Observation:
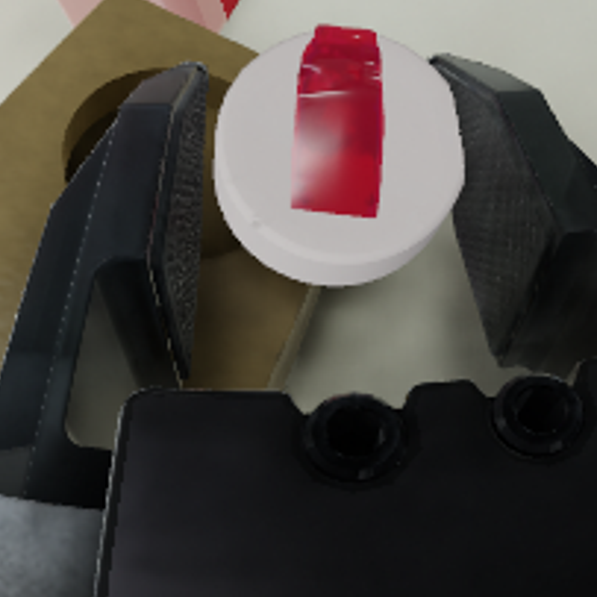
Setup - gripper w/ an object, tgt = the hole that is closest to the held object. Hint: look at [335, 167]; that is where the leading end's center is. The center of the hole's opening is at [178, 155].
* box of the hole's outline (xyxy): [62, 68, 291, 261]
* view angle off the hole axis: 34°
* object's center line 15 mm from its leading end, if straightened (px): [364, 112]
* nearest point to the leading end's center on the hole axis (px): [184, 122]
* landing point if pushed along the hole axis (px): [319, 196]

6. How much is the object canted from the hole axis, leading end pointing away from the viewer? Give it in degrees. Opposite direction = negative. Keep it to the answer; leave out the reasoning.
17

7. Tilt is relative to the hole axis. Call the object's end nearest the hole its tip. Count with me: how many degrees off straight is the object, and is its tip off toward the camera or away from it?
17 degrees, away from the camera.

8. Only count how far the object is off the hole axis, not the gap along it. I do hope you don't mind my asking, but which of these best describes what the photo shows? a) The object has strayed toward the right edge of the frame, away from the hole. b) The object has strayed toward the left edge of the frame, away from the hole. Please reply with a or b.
a

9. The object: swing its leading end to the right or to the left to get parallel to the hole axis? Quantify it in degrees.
left, 7°

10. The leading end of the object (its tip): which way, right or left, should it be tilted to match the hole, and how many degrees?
Left, 7°
